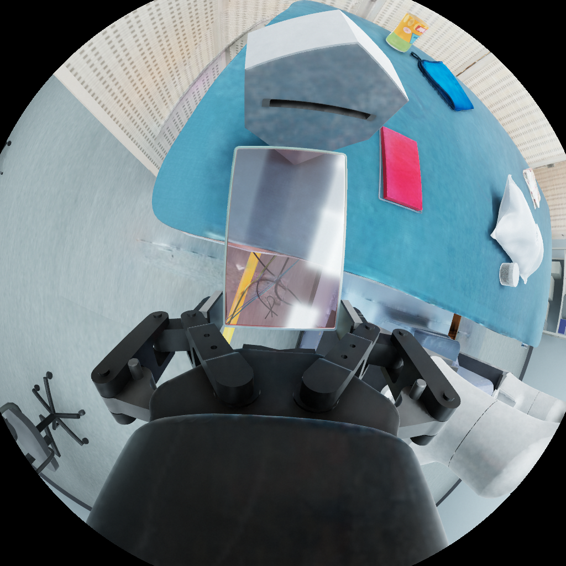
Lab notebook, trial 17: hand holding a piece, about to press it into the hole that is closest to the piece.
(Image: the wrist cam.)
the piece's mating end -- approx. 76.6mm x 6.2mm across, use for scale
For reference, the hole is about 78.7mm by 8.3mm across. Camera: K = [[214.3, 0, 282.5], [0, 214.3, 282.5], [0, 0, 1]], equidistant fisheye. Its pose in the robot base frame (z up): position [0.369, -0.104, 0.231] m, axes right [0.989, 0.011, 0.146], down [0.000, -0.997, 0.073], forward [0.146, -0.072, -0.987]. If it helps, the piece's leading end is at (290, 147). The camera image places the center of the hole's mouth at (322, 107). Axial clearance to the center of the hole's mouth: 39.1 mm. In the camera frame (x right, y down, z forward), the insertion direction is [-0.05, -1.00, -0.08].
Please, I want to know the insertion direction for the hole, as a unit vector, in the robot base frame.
[-0.06, 1.00, 0.00]

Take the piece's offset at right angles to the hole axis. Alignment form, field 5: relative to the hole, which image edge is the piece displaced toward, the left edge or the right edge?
Left edge

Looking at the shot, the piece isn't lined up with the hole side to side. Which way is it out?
Left

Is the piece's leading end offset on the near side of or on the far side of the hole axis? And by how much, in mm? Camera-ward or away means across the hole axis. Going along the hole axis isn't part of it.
Near side, 4.5 mm

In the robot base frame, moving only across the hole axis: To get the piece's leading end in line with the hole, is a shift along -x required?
No

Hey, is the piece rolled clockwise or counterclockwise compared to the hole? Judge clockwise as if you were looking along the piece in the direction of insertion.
Counterclockwise

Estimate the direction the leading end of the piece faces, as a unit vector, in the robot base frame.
[0.03, 0.99, 0.13]

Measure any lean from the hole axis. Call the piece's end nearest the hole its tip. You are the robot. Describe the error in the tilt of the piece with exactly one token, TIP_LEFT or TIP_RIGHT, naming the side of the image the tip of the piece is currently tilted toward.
TIP_RIGHT

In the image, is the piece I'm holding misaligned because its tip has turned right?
Yes

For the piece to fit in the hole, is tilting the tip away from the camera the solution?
Yes

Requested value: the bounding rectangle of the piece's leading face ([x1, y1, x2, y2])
[235, 145, 345, 155]

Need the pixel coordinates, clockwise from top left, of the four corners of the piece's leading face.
(235, 145), (345, 152), (343, 155), (236, 149)

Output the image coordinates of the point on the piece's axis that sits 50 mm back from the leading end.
(286, 219)

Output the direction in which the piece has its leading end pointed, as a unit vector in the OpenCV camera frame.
[0.06, -0.98, -0.19]

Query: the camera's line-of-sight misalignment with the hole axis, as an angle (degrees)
49 deg

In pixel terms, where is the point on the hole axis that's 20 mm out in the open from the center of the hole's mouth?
(326, 127)

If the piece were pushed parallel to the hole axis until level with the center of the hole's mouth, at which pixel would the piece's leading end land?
(287, 107)
